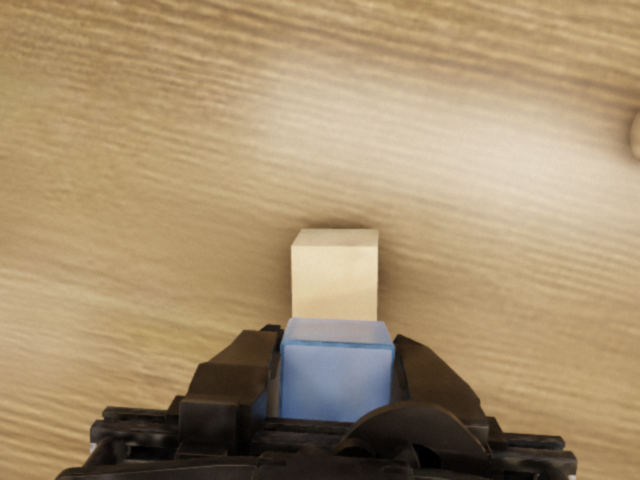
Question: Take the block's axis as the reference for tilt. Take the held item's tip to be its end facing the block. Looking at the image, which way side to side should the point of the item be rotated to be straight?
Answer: Right
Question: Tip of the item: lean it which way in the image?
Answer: Right
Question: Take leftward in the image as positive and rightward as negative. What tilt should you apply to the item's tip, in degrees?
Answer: -3°
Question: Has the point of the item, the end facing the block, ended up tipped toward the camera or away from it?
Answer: Away from it
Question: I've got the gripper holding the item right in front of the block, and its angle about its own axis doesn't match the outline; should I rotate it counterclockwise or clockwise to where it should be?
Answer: Rotate it 2° counterclockwise.
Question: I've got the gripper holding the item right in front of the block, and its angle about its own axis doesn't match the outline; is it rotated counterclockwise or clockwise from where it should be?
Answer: It's rotated 2° clockwise from where it should be.
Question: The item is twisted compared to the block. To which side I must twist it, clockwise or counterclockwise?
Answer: Counterclockwise
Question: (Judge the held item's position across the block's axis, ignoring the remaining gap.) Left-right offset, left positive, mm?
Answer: -2 mm
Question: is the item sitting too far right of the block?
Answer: yes
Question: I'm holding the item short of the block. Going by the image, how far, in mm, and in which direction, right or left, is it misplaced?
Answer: 2 mm, right
